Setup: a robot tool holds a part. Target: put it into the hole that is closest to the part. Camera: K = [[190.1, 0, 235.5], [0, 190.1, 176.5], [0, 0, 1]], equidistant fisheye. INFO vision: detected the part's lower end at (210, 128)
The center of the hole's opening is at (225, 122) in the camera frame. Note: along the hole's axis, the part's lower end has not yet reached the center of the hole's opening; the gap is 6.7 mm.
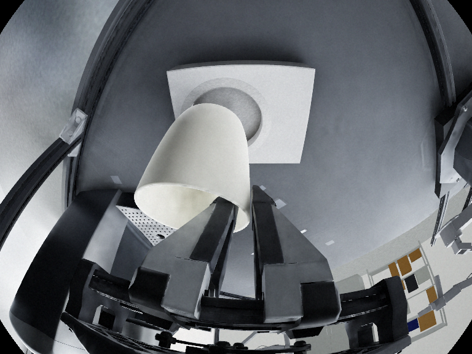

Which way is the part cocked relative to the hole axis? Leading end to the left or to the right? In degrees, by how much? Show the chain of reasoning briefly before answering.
Leading end at (210, 128)
50 mm back along its center line: (200, 171)
If it were straight, that would be at (202, 161)
The difference has a component of 0.5 px to the left
At about 1.34 px/mm, that's 0.5 / 1.34 = 0.4 mm
Its rear end leans asin(0.4 / 50) = 0° that way
Final answer: 0°

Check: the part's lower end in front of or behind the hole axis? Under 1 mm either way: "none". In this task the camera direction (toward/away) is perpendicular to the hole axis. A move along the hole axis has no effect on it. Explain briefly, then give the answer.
Leading end at (210, 128), hole at (225, 122)
Gap along the axis ≈ 6.7 mm
Pushed straight in, it lands at (211, 125)
Its miss has a component of 5.7 px away from the viewer
Scale that way ≈ 0.93 px/mm
Offset = 5.7 / 0.93 = 6.1 mm
Final answer: behind

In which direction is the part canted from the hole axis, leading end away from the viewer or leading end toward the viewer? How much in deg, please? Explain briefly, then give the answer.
Leading end at (210, 128)
50 mm back along its center line: (200, 171)
If it were straight, that would be at (202, 161)
The difference has a component of 12.3 px away from the viewer
At about 1.03 px/mm, that's 12.3 / 1.03 = 11.9 mm
Its rear end leans asin(11.9 / 50) = 14° that way, so its leading end points toward the viewer
Final answer: 14° toward

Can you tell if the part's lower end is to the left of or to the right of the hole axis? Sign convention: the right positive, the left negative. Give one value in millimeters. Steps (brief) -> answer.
Leading end at (210, 128), hole at (225, 122)
Gap along the axis ≈ 6.7 mm
Pushed straight in, it lands at (211, 125)
Its miss has a component of 12.4 px to the left
Scale that way ≈ 1.04 px/mm
Offset = 12.4 / 1.04 = 11.9 mm
Final answer: -11.9

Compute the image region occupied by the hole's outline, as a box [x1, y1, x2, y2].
[188, 86, 262, 153]

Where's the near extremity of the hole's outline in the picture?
(233, 87)

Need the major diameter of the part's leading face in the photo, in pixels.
63

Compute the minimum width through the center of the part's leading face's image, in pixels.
47

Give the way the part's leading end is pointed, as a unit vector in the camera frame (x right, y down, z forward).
[0.08, -0.82, 0.57]

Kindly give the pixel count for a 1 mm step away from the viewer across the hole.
0.9

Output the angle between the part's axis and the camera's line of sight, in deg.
42

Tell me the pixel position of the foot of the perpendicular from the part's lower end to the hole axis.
(224, 125)
